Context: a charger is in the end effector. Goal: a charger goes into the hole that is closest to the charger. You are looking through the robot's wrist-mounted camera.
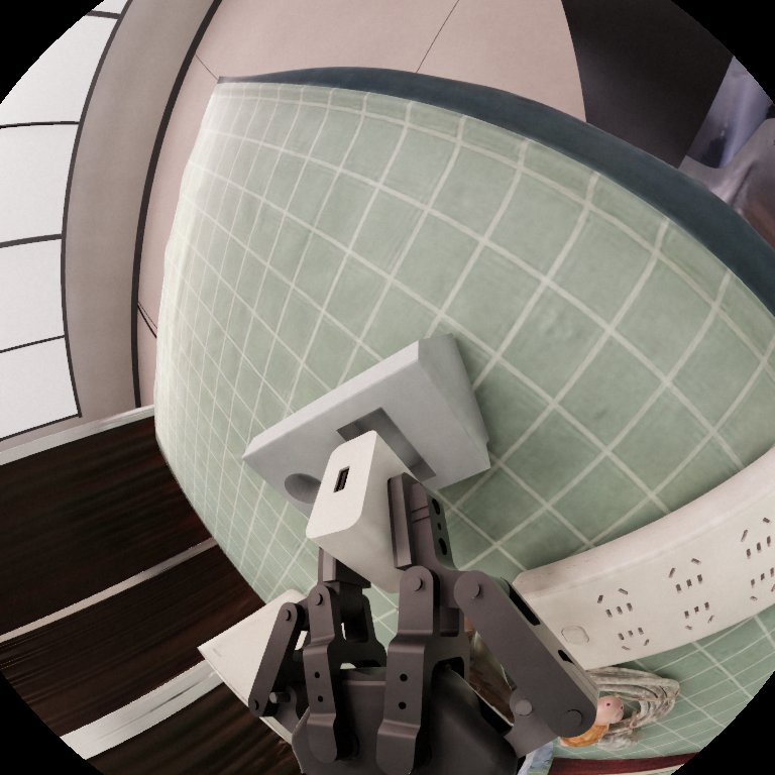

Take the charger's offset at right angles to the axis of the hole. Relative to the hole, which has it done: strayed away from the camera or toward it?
away
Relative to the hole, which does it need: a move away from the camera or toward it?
toward
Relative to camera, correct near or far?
Near
